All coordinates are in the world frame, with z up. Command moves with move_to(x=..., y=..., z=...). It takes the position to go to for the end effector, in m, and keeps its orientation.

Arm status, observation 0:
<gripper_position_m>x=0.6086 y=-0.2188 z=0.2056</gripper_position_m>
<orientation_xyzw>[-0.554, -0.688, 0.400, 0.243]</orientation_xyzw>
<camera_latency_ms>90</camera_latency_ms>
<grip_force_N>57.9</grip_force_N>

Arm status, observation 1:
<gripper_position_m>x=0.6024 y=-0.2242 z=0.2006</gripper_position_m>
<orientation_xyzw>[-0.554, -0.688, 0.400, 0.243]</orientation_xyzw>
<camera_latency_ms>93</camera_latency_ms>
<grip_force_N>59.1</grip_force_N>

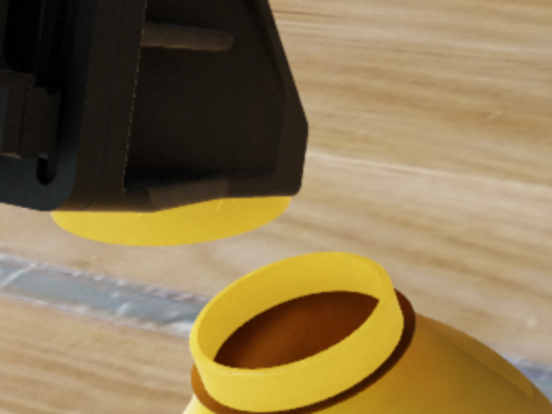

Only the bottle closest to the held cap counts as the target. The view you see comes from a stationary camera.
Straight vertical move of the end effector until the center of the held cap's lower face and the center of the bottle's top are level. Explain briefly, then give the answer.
Now at x=0.6024 y=-0.2242 z=0.2006
Move by x=0.0000 y=0.0000 z=-0.0225
x: 0.6024 + 0.0000 = 0.6024
y: -0.2242 + 0.0000 = -0.2242
z: 0.2006 - 0.0225 = 0.1781
Answer: move_to(x=0.6024, y=-0.2242, z=0.1781)
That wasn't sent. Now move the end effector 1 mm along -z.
move_to(x=0.6024, y=-0.2242, z=0.1996)
